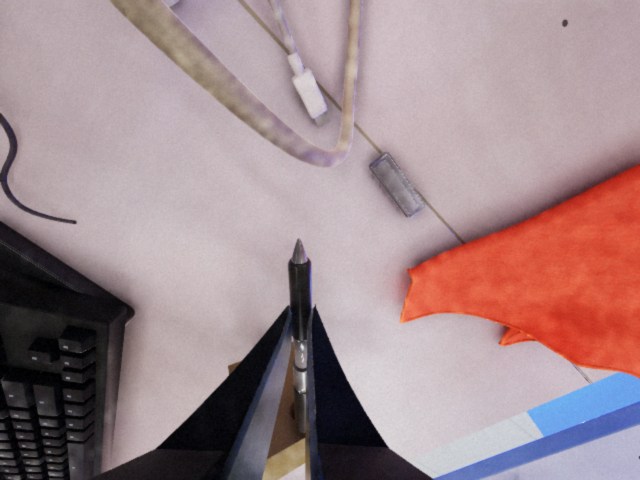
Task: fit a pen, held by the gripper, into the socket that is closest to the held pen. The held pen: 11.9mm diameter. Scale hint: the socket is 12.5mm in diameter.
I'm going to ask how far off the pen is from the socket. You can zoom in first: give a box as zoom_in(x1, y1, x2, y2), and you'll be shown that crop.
zoom_in(250, 370, 360, 480)
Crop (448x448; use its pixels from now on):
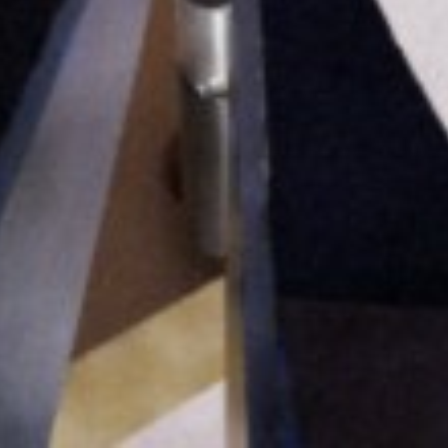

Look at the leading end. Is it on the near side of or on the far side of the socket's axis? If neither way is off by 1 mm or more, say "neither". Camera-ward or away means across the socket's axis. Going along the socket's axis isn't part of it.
Near side

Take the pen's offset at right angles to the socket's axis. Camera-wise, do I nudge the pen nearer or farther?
farther

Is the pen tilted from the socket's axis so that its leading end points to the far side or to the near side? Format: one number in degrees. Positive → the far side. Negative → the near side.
0

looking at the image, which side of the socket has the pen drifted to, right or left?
right

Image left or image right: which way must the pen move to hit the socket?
Image left

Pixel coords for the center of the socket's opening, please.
[203, 162]

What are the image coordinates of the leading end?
[222, 216]

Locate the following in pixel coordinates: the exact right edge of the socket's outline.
[241, 159]

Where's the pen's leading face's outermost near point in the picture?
[224, 262]

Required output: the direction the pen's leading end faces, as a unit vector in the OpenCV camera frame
[-0.01, 0.91, 0.42]

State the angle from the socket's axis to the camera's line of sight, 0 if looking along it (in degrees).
28

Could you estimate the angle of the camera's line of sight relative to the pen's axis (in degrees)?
26

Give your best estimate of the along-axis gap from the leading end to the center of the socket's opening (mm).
1

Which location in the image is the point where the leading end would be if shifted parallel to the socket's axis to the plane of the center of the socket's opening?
[222, 218]

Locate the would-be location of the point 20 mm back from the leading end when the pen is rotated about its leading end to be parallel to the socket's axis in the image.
[221, 140]
